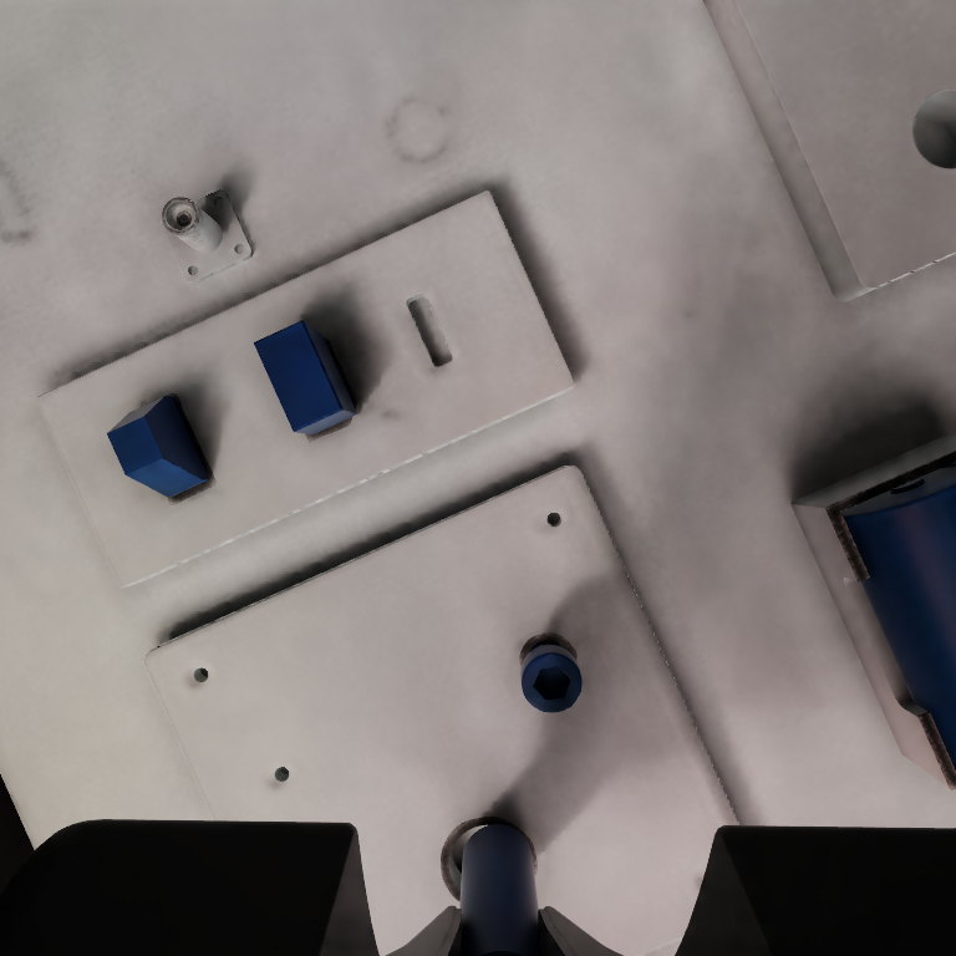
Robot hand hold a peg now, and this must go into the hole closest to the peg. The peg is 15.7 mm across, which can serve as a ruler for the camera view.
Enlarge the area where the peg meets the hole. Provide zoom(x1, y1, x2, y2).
zoom(360, 696, 620, 956)
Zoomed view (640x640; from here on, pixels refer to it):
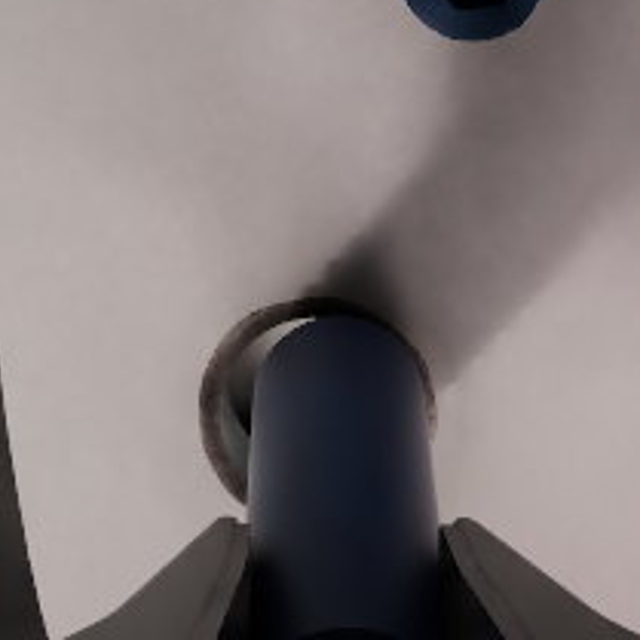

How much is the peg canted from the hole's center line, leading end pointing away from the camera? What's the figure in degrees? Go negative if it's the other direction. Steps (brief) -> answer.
If it were straight, the peg would be seen about 27° from end-on
It's seen about 25° from end-on
Its tail end leans 27 - 25 = 2° closer to the camera, so its leading end points farther from the camera
So: 2

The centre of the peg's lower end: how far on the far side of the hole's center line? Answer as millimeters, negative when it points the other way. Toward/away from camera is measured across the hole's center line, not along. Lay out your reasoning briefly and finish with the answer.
Leading end at (338,399), hole at (318,414)
Gap along the axis ≈ 4.5 mm
Pushed straight in, it lands at (338,376)
Its miss has a component of 39.2 px closer to the camera
Scale that way ≈ 10.57 px/mm
Offset = 39.2 / 10.57 = 3.7 mm
So: -3.7
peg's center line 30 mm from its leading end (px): (344,585)
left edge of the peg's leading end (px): (253,398)
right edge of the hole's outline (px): (417,416)
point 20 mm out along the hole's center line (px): (316,535)
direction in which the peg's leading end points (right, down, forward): [0.01, 0.01, 1.00]
